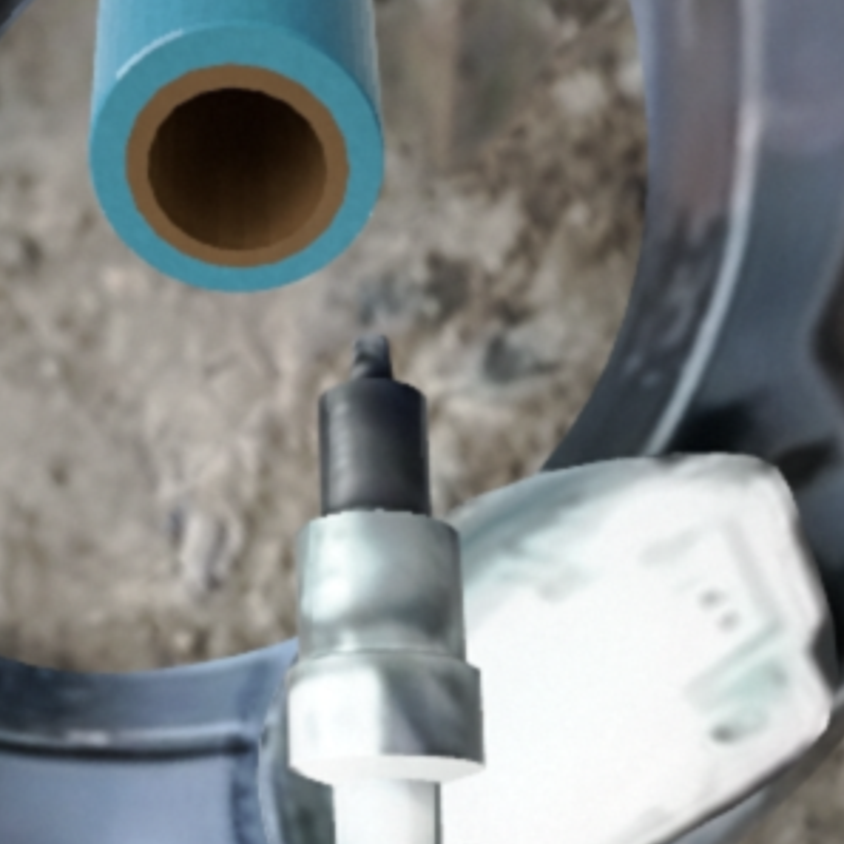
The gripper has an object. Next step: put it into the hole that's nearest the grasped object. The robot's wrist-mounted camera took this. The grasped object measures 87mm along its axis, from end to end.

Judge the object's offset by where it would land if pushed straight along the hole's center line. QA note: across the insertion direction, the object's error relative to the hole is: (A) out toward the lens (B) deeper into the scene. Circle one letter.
A
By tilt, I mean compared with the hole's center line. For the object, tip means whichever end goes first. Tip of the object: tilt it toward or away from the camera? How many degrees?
Away, 17°
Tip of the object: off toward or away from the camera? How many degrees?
Toward, 17°
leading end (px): (370, 341)
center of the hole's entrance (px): (237, 174)
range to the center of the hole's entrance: 16.3 cm
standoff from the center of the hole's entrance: 30.0 mm
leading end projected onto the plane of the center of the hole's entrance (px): (358, 161)
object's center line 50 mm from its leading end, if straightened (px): (396, 729)
